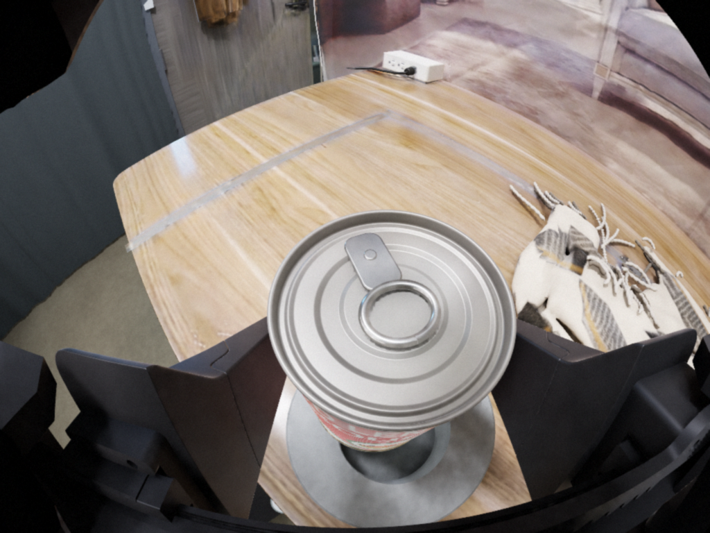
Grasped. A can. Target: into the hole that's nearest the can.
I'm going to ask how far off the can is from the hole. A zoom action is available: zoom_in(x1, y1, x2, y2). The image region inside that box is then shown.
zoom_in(250, 223, 560, 533)
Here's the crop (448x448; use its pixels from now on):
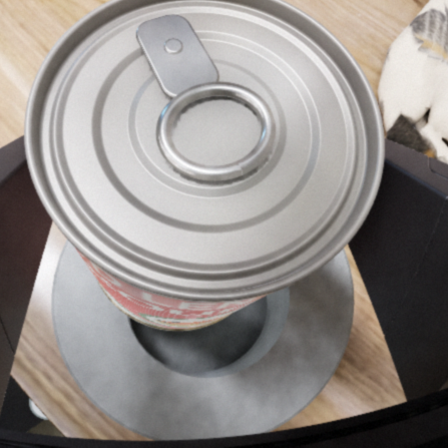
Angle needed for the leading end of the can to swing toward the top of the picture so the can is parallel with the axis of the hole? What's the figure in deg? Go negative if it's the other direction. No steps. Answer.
1
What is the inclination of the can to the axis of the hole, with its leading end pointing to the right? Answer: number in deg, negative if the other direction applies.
0
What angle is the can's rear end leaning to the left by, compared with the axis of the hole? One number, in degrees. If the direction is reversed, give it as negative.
0
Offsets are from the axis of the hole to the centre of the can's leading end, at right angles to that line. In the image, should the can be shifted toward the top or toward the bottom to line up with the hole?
Toward the bottom
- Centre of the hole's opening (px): [209, 297]
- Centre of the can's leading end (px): [178, 245]
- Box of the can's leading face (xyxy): [91, 167, 263, 330]
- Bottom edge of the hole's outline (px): [211, 377]
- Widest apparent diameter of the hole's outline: 164 px
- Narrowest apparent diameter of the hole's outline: 156 px
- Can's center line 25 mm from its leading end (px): [182, 227]
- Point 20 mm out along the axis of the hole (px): [216, 292]
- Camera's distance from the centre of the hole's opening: 18.7 cm
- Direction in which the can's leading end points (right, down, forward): [0.00, 0.61, 0.80]
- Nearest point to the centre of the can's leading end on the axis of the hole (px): [215, 293]
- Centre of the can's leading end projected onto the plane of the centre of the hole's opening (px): [175, 253]
